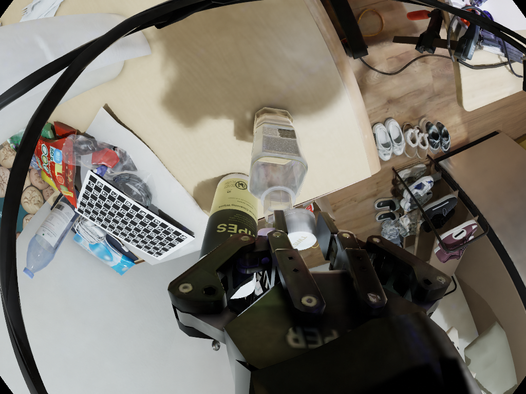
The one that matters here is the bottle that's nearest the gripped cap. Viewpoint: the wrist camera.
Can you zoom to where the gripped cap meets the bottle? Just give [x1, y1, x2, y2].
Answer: [260, 160, 360, 260]
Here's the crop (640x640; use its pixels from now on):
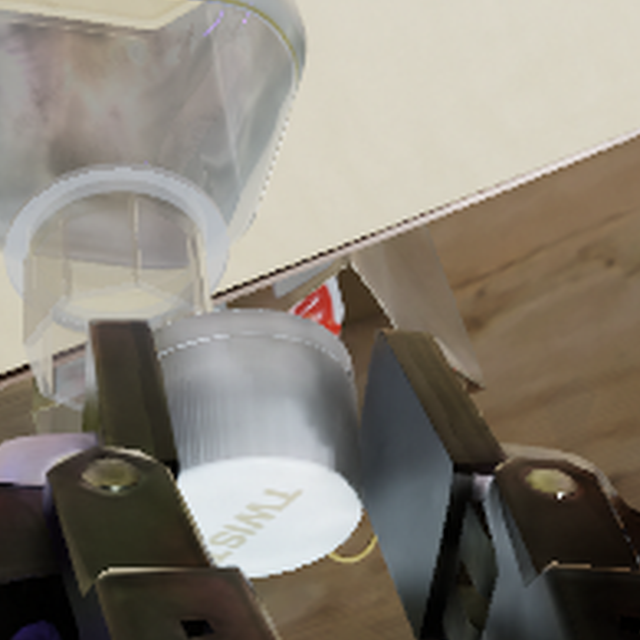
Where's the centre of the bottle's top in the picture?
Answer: x=122, y=354
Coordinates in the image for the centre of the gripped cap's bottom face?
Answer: x=231, y=384
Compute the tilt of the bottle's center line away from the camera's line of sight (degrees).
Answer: 45 deg
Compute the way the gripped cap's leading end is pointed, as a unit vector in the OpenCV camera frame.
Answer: [0.00, -0.73, 0.68]
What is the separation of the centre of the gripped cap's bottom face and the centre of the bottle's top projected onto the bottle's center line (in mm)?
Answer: 6.0 mm
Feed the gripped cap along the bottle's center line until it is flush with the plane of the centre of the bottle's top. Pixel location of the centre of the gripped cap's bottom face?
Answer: x=227, y=352
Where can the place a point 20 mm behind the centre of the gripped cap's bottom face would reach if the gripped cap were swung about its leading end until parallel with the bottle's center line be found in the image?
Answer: x=246, y=501
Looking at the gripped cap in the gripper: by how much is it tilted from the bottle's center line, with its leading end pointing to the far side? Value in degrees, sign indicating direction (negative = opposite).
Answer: -7
